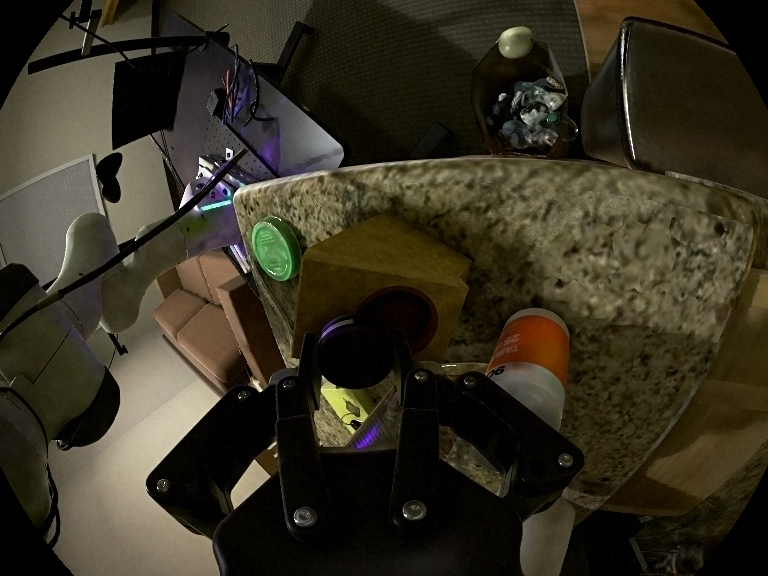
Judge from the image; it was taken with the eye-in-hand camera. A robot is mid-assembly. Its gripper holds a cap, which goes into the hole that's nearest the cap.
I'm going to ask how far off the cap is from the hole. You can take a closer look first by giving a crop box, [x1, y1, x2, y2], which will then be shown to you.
[240, 190, 490, 440]
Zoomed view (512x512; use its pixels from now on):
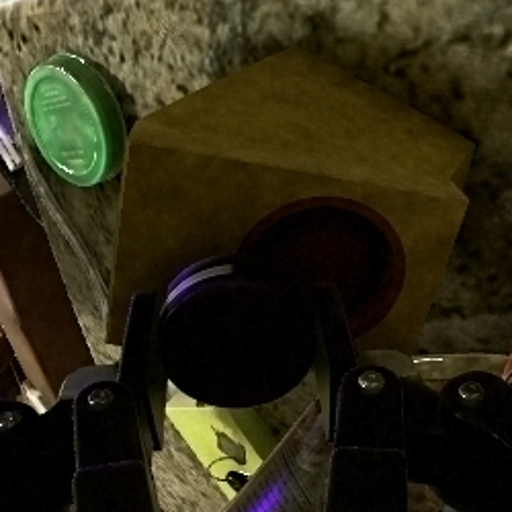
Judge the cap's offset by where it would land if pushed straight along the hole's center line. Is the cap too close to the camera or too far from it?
Too far
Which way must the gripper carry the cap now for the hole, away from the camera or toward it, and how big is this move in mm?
Toward the camera, 4.5 mm.
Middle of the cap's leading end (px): [235, 318]
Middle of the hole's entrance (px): [320, 278]
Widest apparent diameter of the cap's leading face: 150 px
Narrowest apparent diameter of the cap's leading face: 123 px
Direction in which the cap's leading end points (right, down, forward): [-0.11, -0.39, 0.91]
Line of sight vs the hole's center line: 32°
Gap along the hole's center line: 6.3 mm
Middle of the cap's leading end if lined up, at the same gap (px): [323, 290]
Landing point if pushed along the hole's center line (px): [235, 305]
